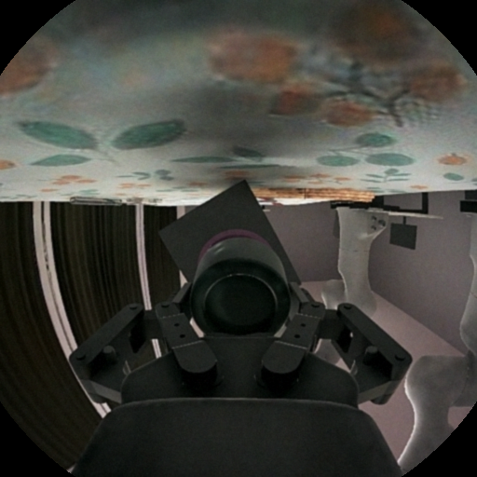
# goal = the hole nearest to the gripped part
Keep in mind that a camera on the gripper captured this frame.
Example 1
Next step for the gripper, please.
Move the gripped part 3.9 mm left and 4.8 mm away from the camera. Then slide it straight in.

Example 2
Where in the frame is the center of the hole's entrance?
(237, 269)

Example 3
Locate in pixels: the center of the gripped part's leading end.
(240, 282)

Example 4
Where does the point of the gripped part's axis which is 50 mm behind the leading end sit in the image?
(240, 310)

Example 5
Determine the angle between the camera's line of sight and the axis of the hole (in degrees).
17°

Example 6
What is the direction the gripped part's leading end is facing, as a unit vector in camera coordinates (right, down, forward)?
[0.01, -0.14, 0.99]

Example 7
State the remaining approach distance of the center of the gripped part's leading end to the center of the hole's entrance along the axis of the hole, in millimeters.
Hard to tell at this size: probably 48 to 71 mm. A closer look would help.

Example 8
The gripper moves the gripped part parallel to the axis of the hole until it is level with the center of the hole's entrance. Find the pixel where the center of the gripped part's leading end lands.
(240, 265)

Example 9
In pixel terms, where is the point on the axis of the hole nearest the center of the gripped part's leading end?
(235, 287)
